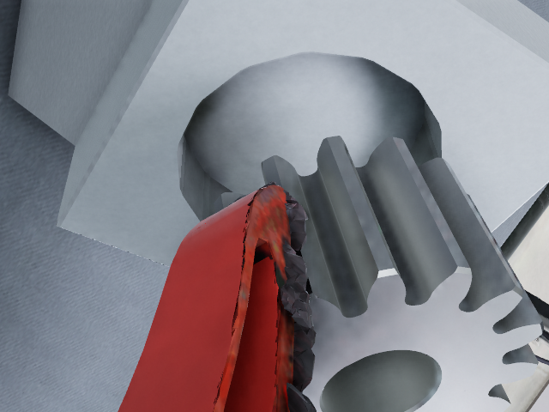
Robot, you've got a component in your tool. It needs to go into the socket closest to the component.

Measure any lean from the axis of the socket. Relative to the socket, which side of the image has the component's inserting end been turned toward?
Left

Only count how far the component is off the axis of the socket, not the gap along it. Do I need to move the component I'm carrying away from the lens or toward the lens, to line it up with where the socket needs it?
I need to move it away from the lens.

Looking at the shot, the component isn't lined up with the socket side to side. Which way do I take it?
Left
